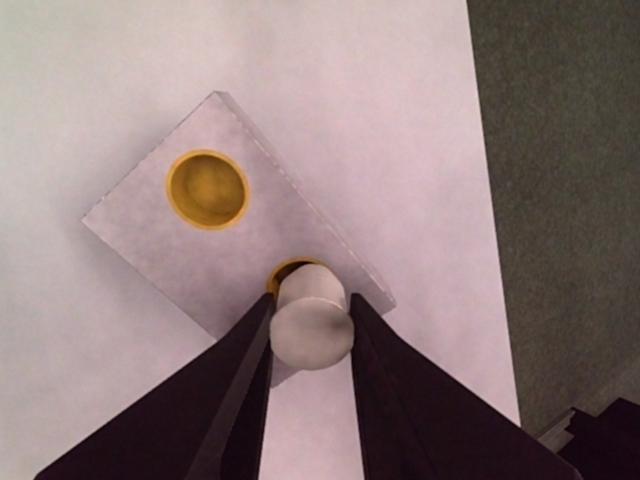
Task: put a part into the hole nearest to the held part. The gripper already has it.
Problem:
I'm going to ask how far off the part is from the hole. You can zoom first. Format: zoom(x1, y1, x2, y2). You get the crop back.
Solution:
zoom(230, 200, 390, 360)
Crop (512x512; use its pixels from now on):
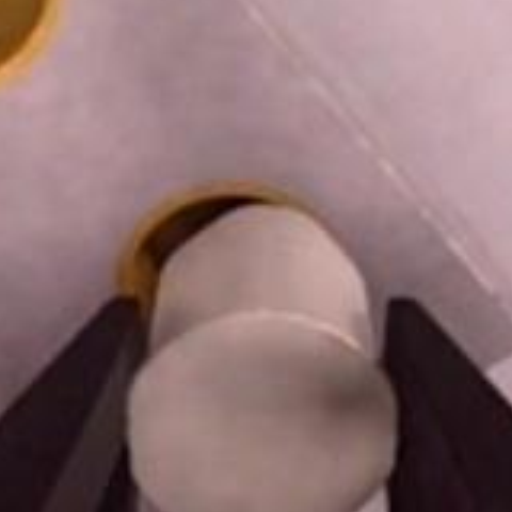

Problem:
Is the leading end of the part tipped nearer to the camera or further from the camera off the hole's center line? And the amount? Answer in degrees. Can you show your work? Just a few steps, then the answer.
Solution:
Leading end at (261, 299)
20 mm back along its center line: (261, 398)
If it were straight, that would be at (262, 401)
The difference has a component of 2.7 px nearer to the camera
At about 8.28 px/mm, that's 2.7 / 8.28 = 0.3 mm
Its rear end leans asin(0.3 / 20) = 1° that way, so its leading end points further from the camera
Final answer: Further, 1°
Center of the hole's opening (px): (232, 288)
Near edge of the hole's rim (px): (233, 194)
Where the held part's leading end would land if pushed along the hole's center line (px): (261, 288)
